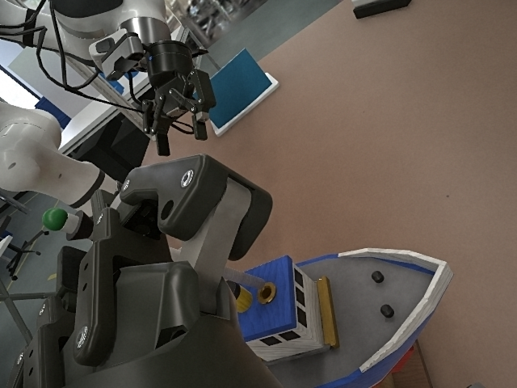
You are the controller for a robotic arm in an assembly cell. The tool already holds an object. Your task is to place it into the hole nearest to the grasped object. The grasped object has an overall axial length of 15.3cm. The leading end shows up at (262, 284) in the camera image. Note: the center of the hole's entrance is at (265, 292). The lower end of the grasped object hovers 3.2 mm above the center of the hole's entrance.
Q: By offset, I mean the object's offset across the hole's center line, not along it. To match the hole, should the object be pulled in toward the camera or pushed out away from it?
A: Pulled in
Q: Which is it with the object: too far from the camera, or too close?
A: Too far from the camera, 4.3 mm.
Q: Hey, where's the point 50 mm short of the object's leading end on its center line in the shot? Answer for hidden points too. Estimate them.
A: (212, 268)
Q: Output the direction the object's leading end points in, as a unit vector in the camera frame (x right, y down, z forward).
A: [0.67, 0.38, 0.64]
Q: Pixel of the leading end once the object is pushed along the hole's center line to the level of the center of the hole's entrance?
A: (264, 286)
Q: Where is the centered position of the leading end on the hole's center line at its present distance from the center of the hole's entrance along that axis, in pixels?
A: (263, 290)
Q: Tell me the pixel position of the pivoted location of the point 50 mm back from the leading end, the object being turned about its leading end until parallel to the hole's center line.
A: (219, 251)
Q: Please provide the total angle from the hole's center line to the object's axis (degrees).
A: 14°
